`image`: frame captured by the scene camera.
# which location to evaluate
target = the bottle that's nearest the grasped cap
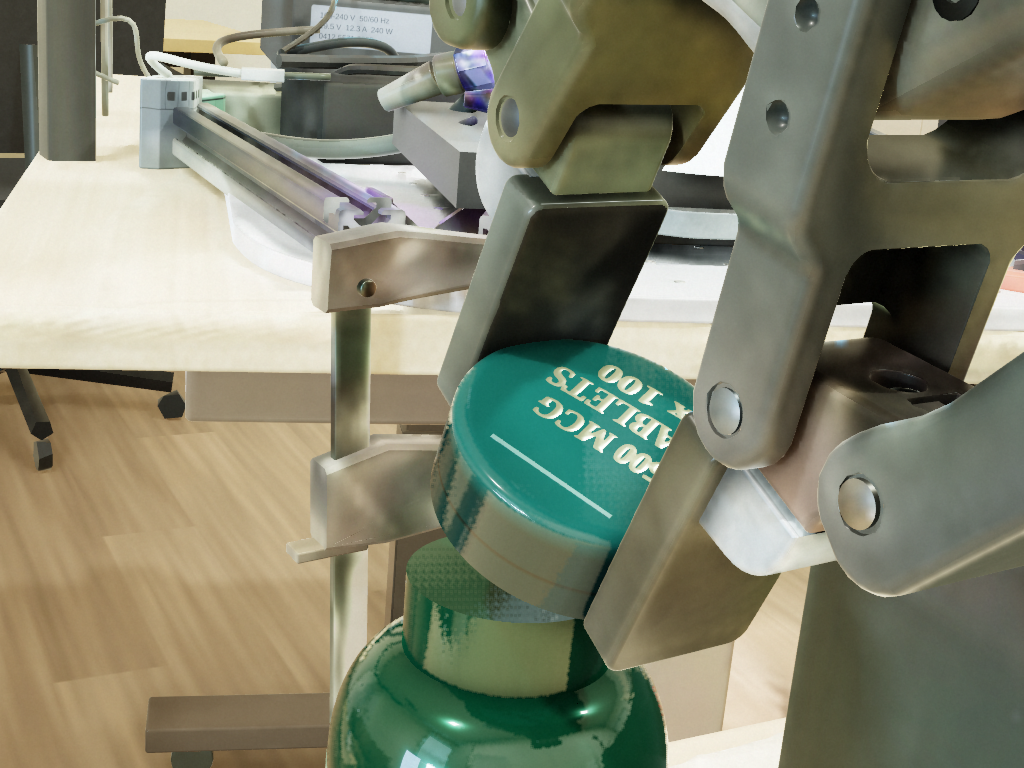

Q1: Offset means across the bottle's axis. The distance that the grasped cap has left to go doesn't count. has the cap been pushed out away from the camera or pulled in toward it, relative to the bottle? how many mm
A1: pulled in toward the camera, 8.2 mm
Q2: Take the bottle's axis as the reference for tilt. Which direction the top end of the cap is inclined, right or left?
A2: It is inclined to the right.
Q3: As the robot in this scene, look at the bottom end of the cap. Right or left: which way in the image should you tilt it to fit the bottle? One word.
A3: right
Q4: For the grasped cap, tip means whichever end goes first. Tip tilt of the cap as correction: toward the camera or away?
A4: As correction, the tip should be tilted 21° toward the camera.
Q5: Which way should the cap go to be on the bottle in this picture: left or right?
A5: left
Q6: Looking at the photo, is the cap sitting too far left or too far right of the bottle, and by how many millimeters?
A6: Too far right, 7.7 mm
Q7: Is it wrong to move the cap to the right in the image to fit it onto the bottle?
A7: Yes
